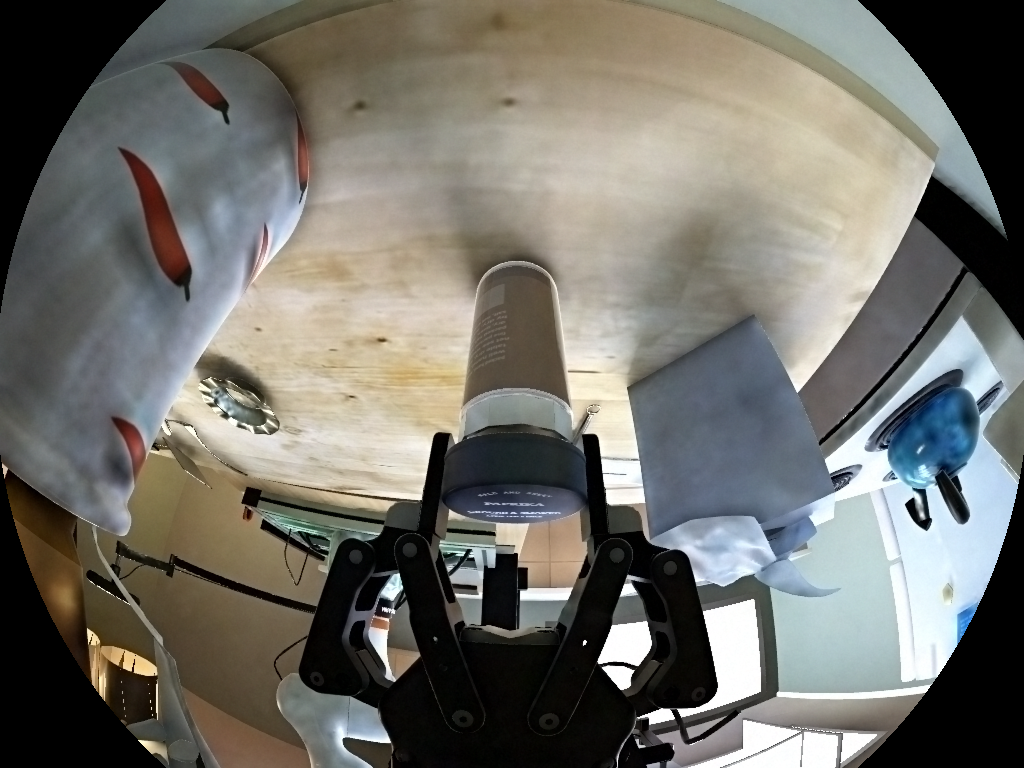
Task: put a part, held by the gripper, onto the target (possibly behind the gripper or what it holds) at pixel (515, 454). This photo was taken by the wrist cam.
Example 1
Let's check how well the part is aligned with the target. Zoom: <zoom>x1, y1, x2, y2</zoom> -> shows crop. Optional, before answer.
<zoom>450, 310, 700, 560</zoom>
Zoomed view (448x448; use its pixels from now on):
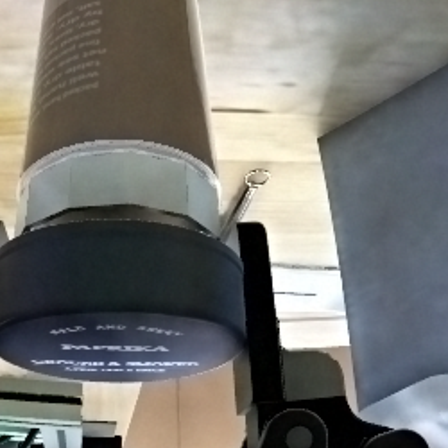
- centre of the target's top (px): (118, 259)
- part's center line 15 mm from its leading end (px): (115, 348)
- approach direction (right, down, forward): [0.02, -0.78, 0.62]
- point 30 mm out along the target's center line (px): (115, 394)
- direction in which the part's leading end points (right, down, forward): [0.02, -0.81, 0.59]
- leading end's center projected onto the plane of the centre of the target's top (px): (117, 249)
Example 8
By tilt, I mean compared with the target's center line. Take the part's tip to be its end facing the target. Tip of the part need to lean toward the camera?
No
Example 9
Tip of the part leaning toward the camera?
Yes
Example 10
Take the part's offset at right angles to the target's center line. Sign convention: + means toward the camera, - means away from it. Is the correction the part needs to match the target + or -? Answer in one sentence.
The correction is -.
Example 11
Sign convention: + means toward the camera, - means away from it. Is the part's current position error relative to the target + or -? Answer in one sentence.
The error is +.
